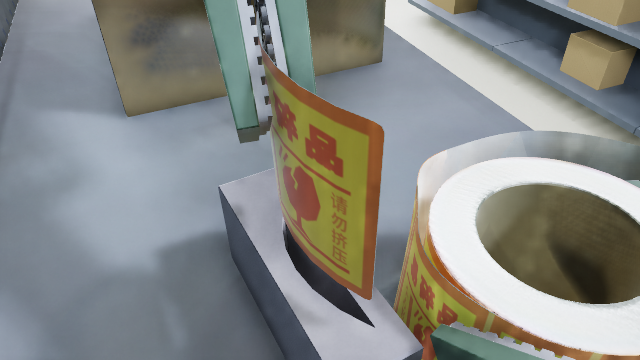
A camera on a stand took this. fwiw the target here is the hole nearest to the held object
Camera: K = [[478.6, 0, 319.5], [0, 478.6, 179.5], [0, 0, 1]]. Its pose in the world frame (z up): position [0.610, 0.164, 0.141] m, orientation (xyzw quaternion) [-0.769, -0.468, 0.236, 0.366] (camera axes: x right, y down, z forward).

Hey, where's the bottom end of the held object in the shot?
[307, 234]
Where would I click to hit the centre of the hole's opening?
[309, 263]
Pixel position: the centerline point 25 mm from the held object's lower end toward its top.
[301, 165]
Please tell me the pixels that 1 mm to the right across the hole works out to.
3.5
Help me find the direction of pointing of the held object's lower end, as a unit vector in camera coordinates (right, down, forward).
[0.03, 0.72, 0.69]
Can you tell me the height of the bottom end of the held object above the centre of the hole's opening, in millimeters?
12 mm
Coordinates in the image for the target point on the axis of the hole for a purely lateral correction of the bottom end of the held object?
[308, 232]
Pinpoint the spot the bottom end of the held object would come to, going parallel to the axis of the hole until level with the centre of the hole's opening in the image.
[308, 264]
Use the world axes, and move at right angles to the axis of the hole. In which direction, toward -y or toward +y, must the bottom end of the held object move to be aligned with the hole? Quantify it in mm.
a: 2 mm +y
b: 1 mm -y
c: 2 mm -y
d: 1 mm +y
d
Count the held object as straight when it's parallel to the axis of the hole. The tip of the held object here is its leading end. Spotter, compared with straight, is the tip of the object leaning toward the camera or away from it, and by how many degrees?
Away from the camera, 5°
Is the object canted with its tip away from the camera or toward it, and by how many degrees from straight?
Tip away from the camera, 5°
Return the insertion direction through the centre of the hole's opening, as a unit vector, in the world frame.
[0.00, 0.00, -1.00]
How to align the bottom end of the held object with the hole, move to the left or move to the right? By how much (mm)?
0 mm
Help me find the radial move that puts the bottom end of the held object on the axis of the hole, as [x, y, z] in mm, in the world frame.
[-0.4, 0.6, 0.0]
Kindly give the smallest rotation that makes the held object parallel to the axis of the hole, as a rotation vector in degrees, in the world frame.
[-3, -4, 0]
